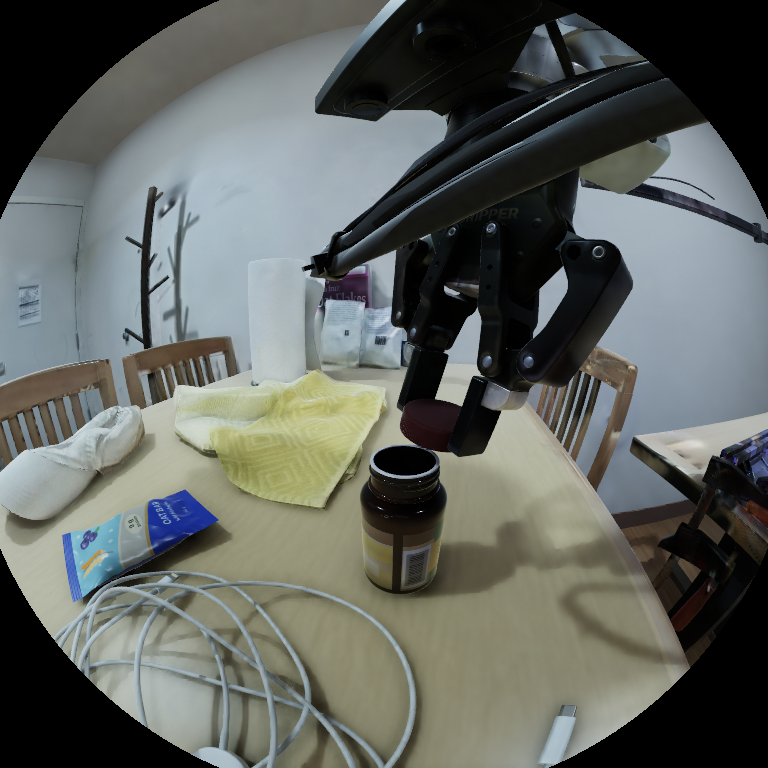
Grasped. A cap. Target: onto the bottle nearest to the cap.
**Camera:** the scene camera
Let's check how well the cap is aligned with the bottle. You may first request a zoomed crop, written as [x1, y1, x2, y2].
[310, 350, 520, 560]
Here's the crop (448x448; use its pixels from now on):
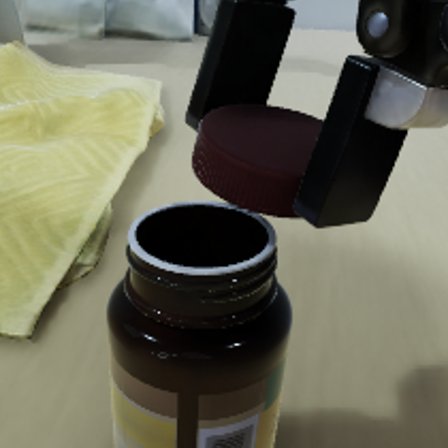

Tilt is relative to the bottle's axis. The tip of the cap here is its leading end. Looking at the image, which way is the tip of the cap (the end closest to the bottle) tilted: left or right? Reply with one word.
left

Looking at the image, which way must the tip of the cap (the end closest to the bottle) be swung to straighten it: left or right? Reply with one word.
right

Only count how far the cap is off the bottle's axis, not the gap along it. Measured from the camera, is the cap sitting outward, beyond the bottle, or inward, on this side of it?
Outward

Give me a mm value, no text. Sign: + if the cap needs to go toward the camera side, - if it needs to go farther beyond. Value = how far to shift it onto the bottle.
14.7

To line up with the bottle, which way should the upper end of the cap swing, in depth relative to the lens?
Away from the lens

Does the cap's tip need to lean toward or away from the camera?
It needs to lean toward the camera.
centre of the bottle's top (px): (202, 232)
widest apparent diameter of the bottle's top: 150 px
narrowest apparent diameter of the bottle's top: 72 px
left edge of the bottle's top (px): (128, 227)
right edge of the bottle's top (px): (277, 235)
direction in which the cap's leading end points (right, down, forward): [-0.13, 0.93, 0.33]
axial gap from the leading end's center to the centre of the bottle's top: 9.5 mm
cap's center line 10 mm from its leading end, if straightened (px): (274, 136)
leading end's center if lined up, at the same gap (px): (203, 196)
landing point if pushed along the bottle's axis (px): (269, 208)
